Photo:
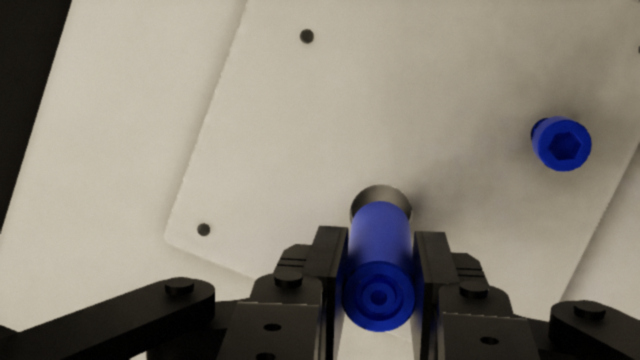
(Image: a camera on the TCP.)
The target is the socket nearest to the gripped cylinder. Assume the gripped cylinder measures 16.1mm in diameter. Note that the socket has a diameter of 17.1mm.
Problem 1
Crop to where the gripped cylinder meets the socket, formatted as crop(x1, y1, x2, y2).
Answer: crop(300, 150, 480, 330)
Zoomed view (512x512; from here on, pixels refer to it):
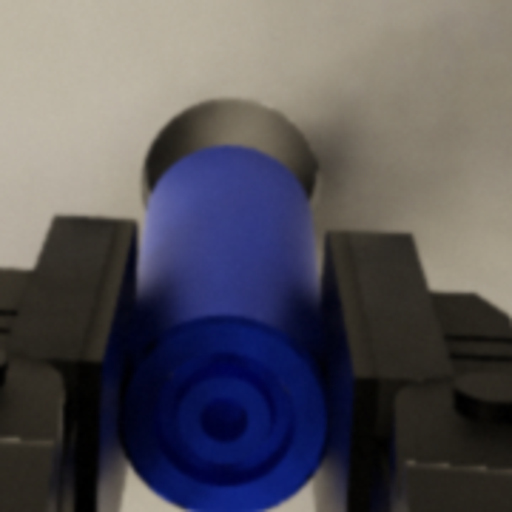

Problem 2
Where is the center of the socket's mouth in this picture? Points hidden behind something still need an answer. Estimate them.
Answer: [231, 185]

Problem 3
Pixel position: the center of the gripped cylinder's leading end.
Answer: [228, 224]

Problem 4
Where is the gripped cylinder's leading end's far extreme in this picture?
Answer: [226, 304]

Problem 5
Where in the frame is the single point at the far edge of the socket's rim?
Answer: [228, 270]

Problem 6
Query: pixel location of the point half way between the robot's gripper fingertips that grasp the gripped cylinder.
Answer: [224, 369]

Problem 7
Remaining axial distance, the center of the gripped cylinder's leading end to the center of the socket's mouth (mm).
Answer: Hard to tell when looking along the axis: roughly 0 to 22 mm. A side view would help.

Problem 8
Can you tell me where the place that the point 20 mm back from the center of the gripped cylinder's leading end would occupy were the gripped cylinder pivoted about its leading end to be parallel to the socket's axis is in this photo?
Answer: [227, 287]

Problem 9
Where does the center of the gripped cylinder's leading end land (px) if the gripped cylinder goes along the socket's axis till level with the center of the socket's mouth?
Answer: [229, 214]

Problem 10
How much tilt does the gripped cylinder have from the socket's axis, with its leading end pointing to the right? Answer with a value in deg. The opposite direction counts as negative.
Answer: 0

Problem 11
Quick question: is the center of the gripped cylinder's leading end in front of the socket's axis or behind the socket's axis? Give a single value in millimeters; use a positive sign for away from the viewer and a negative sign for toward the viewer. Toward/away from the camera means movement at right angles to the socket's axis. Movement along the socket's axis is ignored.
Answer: 3.0

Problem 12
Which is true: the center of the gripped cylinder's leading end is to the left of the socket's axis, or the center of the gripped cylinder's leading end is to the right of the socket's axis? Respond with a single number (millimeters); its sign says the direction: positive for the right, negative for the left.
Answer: -0.1

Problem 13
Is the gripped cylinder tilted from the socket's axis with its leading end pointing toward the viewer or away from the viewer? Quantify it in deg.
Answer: Toward, 1 deg

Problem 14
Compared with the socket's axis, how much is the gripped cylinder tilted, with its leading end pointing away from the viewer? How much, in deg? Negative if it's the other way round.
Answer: -1

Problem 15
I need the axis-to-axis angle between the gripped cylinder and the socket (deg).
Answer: 1 deg
